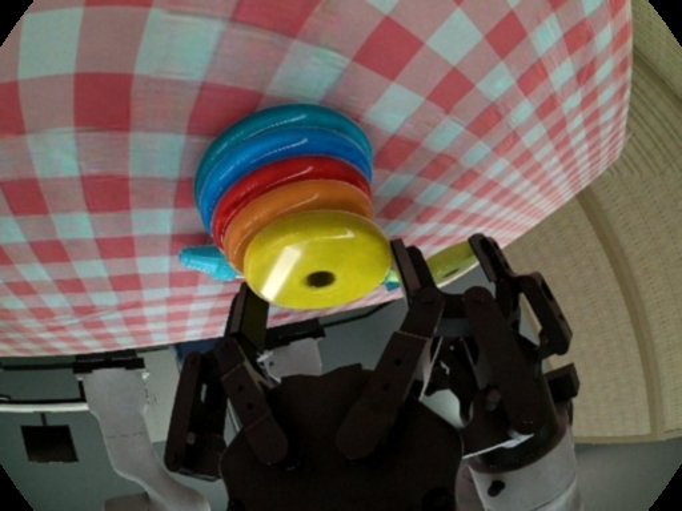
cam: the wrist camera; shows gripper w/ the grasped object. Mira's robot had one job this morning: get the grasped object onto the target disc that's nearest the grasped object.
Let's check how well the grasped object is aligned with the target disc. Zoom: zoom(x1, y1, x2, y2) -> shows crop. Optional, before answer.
zoom(170, 70, 460, 360)
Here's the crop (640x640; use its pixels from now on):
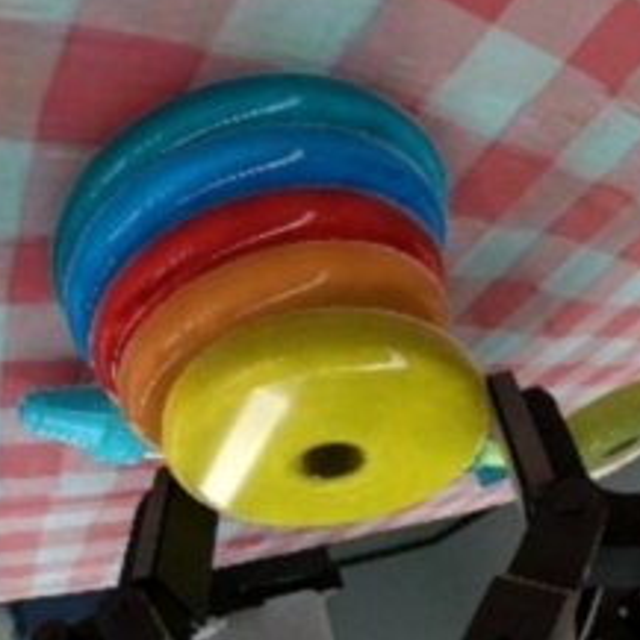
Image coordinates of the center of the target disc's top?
(295, 389)
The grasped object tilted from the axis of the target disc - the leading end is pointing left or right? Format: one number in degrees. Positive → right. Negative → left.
11
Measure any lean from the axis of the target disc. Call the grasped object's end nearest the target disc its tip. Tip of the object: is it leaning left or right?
Right.
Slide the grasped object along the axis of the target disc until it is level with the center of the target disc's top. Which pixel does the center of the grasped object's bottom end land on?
(311, 374)
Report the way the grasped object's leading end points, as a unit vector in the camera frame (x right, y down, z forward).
[-0.15, -0.81, 0.57]
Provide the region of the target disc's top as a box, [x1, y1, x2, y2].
[130, 283, 448, 463]
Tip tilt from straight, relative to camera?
12° away from the camera.
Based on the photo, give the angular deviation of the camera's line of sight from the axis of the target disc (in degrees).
64
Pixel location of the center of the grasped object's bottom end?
(325, 412)
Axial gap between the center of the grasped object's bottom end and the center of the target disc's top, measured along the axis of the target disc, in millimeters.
10.9 mm
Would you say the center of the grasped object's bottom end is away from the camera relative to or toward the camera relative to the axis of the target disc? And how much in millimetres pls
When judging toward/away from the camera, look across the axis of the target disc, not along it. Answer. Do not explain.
5.3 mm toward
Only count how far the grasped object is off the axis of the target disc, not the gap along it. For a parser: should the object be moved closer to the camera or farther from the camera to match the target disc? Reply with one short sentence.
It should be moved farther from the camera.
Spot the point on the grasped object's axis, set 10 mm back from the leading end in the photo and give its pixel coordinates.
(330, 447)
